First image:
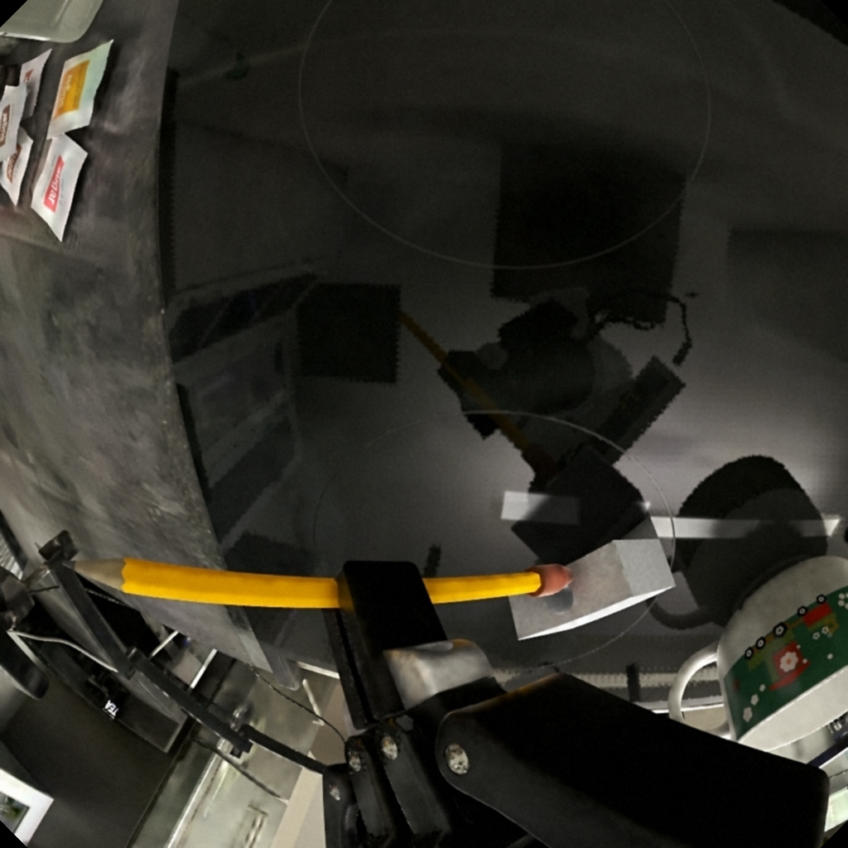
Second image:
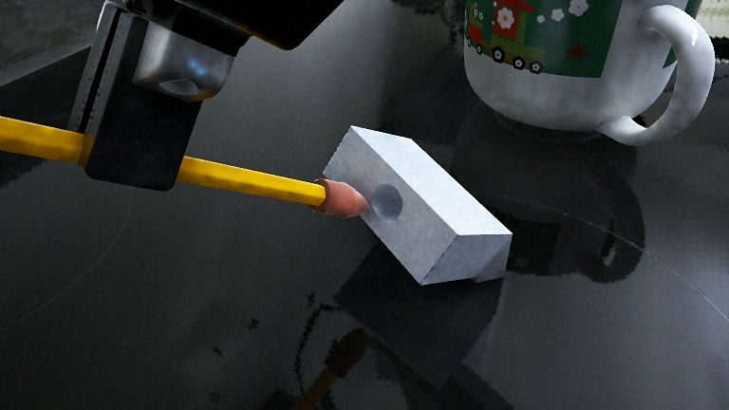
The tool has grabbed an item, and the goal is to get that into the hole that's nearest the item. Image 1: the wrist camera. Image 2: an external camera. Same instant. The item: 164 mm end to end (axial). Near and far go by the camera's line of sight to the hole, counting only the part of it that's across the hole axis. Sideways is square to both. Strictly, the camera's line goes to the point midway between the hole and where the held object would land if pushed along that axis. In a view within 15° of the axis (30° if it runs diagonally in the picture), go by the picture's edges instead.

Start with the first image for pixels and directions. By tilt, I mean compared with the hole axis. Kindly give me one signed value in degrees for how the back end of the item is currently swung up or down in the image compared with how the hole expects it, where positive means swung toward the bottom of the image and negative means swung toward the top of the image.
+2°
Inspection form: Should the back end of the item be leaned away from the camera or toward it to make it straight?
The back end should be leaned 5° away from the camera.
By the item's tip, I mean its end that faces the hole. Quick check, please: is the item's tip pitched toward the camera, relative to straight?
No
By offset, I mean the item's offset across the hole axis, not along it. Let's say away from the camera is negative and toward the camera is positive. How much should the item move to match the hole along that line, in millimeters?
-5.7 mm
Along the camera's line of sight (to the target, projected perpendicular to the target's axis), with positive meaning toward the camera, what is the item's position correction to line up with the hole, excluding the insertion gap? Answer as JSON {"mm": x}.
{"mm": -5.7}
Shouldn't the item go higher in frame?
No
